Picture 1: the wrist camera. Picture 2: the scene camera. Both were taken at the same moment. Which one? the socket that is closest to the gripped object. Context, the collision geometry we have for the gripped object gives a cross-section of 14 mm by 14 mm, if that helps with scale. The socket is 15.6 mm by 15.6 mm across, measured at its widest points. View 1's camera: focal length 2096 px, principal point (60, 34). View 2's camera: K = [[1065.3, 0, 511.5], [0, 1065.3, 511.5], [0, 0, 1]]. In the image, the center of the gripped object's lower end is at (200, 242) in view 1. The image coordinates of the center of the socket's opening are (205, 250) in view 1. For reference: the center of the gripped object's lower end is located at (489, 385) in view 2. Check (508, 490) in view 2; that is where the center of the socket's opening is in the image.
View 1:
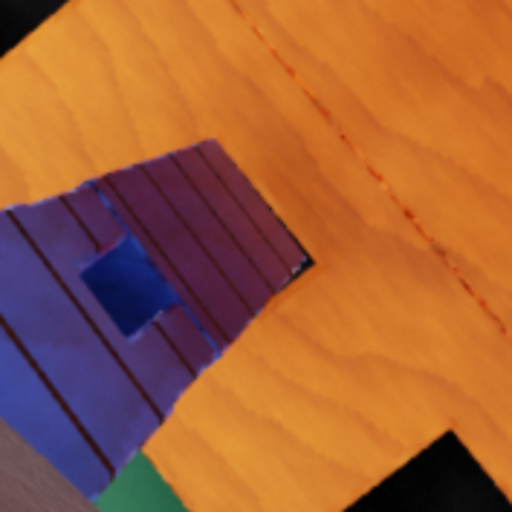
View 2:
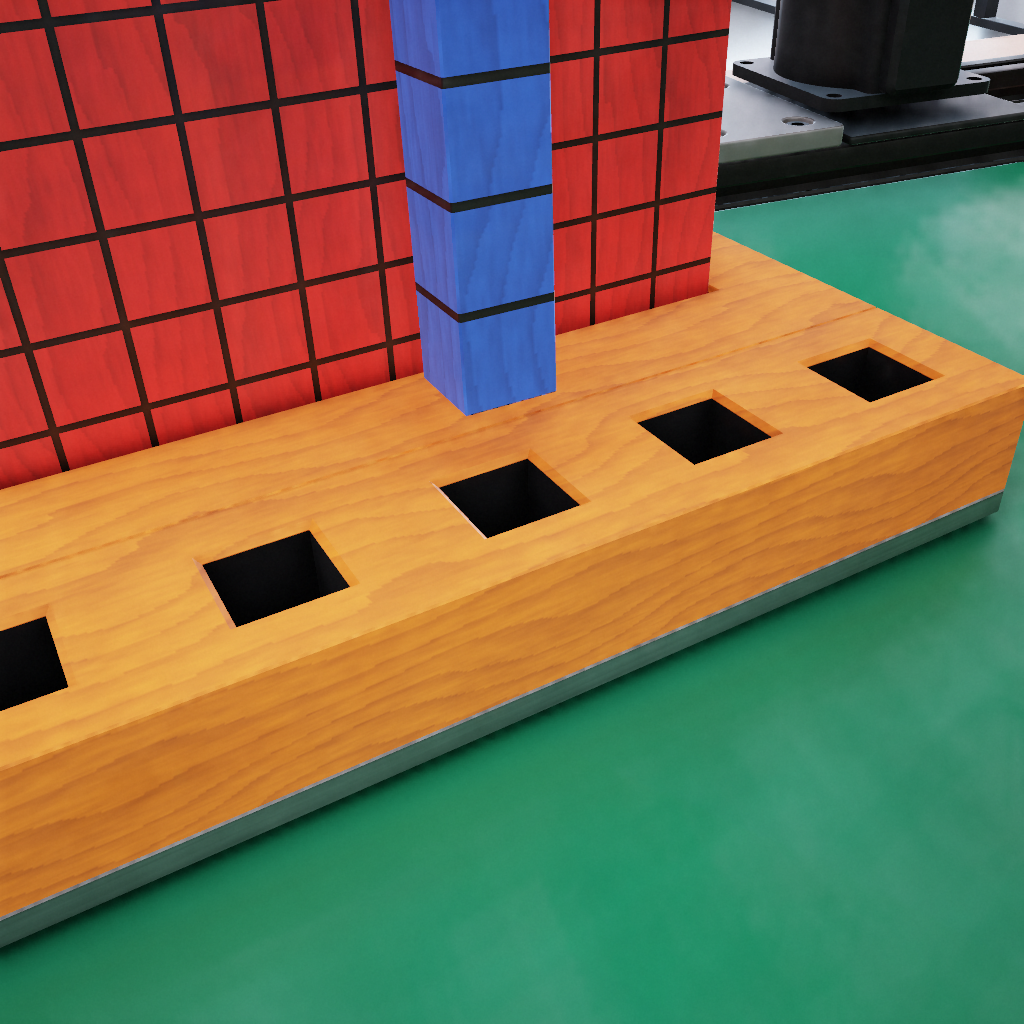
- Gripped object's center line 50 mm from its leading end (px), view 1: (99, 310)
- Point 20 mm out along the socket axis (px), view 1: (169, 275)
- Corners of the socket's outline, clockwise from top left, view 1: (92, 237), (216, 135), (321, 265), (194, 365)
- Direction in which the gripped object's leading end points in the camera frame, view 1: [0.20, 0.00, 0.98]
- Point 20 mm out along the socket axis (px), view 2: (504, 368)
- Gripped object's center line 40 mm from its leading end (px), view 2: (472, 83)
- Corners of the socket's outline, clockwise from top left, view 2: (433, 481), (528, 450), (586, 500), (486, 536)
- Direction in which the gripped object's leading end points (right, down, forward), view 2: [0.04, 0.84, 0.54]
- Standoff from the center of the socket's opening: 16.1 mm
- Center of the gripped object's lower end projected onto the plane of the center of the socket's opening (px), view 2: (493, 481)
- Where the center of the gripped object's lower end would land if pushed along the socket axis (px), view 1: (227, 224)
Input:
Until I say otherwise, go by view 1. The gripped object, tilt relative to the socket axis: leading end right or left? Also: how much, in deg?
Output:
Left, 2 degrees
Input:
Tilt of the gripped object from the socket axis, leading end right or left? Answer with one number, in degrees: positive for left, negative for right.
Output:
2
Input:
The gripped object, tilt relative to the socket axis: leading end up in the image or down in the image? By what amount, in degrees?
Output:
Down, 1 degree
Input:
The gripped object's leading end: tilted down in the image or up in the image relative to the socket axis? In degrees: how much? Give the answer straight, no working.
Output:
Down, 1 degree
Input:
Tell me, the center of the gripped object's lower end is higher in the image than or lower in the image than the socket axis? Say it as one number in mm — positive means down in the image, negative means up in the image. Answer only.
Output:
-2.7
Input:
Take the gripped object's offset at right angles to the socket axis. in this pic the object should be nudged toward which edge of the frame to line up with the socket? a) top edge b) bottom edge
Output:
b
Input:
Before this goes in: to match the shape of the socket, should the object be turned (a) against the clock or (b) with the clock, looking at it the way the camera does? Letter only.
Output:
a
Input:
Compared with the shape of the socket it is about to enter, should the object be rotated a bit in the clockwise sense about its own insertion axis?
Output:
No
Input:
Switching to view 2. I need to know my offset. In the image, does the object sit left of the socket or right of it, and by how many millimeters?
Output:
Left of it, 2.2 mm
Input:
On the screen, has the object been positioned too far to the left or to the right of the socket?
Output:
It has been positioned too far to the left.
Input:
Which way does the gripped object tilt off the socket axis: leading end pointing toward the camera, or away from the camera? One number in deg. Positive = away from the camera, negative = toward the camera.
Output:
-2
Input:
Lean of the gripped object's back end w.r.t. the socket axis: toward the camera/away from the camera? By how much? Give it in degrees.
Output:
Away, 2 degrees
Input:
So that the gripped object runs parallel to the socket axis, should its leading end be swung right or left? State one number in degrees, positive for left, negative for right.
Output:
1
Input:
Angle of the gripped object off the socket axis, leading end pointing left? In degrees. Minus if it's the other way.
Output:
-1
